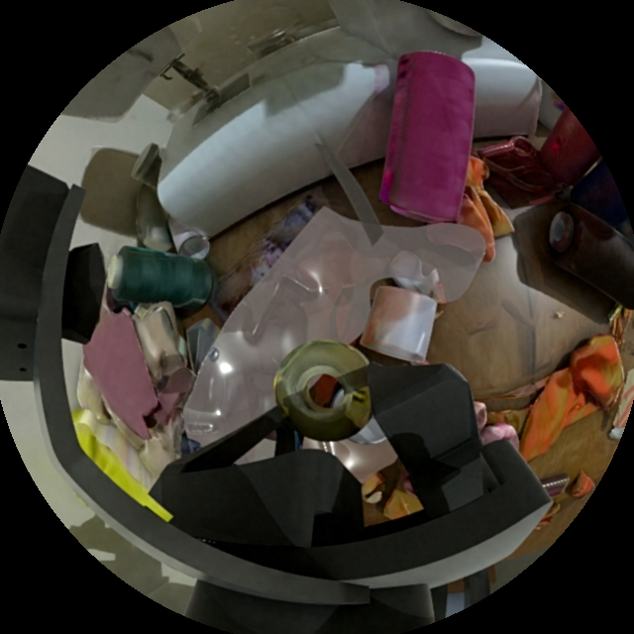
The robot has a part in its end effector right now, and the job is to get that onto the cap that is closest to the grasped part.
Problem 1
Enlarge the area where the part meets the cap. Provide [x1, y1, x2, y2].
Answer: [250, 280, 450, 480]
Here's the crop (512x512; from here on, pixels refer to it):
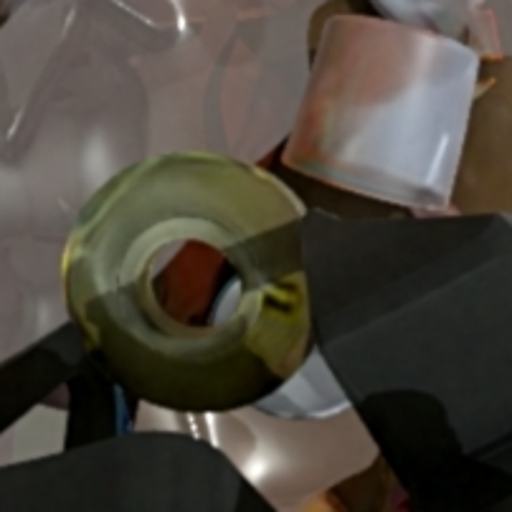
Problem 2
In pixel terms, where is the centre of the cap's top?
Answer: (294, 343)
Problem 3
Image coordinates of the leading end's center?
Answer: (198, 280)
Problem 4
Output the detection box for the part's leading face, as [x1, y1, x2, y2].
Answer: [79, 152, 328, 398]
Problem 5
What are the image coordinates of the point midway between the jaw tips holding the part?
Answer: (200, 291)
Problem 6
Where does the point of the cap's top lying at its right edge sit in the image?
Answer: (386, 350)
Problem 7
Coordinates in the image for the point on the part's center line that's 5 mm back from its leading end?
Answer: (192, 285)
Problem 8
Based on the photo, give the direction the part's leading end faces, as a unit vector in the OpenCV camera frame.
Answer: [0.27, 0.10, 0.96]
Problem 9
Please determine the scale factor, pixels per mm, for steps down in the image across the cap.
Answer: 3.8
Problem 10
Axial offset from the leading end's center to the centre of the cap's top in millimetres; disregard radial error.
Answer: 10.9 mm
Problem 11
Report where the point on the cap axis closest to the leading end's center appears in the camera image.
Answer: (284, 362)
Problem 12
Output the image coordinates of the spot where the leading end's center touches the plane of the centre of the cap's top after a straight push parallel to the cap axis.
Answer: (213, 268)
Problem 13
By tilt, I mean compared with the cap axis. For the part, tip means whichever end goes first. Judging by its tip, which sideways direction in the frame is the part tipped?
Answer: Left
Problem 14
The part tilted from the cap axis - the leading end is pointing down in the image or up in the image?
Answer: Down
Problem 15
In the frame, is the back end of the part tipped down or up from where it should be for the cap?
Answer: up
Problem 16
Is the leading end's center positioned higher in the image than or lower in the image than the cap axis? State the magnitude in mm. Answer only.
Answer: Higher, 17.4 mm
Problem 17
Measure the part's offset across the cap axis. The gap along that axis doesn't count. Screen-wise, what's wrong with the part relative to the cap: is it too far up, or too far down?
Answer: It's too far up on the screen.
